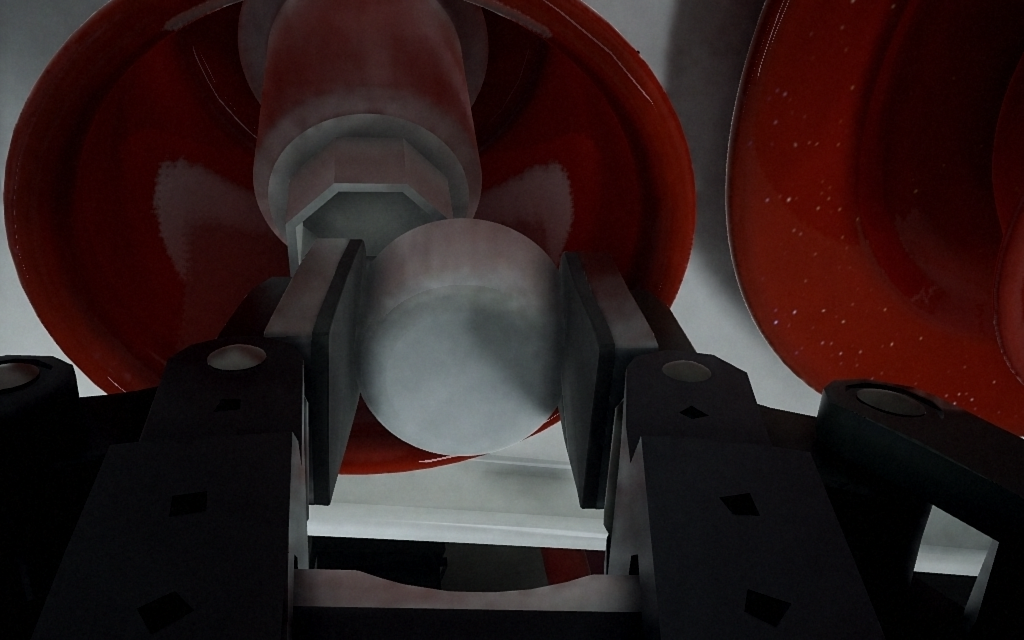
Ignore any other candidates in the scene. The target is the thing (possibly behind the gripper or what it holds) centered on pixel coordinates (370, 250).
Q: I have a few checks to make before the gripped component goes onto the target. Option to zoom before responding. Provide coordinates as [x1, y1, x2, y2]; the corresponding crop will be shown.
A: [130, 40, 700, 610]
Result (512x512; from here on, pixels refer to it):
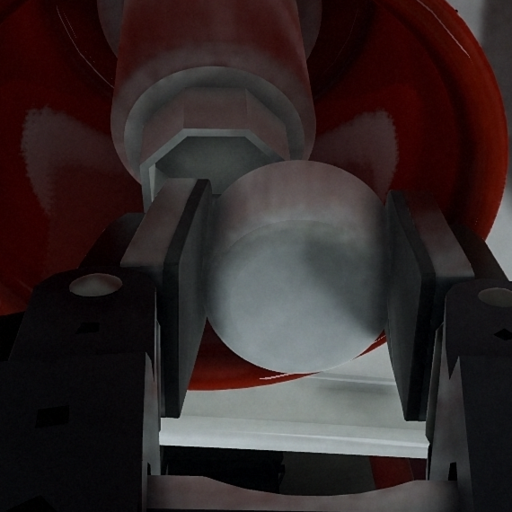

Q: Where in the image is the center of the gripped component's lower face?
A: (299, 250)

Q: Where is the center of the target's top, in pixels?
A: (215, 189)

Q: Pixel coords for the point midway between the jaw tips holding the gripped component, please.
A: (300, 235)

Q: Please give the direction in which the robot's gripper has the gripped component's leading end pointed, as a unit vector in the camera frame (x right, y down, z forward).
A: [-0.05, -0.47, 0.88]

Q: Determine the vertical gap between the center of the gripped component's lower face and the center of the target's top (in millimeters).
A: 10 mm

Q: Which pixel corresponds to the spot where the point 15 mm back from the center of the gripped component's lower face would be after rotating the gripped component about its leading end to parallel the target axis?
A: (309, 317)

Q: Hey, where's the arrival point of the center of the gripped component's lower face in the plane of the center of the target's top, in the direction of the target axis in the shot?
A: (294, 211)

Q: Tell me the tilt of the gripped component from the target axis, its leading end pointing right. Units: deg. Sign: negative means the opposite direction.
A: 5

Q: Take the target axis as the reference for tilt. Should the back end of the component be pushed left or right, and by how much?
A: Right, 5°

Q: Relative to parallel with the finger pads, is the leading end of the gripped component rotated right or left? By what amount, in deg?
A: 0°

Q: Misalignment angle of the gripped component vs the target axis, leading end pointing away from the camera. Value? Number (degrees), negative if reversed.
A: 16

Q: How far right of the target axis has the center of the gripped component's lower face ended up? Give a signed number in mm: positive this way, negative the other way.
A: 13

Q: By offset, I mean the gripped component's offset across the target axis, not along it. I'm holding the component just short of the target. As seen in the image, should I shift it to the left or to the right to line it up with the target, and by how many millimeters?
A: To the left, 13 mm

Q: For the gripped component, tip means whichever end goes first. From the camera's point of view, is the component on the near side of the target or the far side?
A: The far side.

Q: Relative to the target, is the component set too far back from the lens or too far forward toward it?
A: Too far back from the lens, 6 mm.
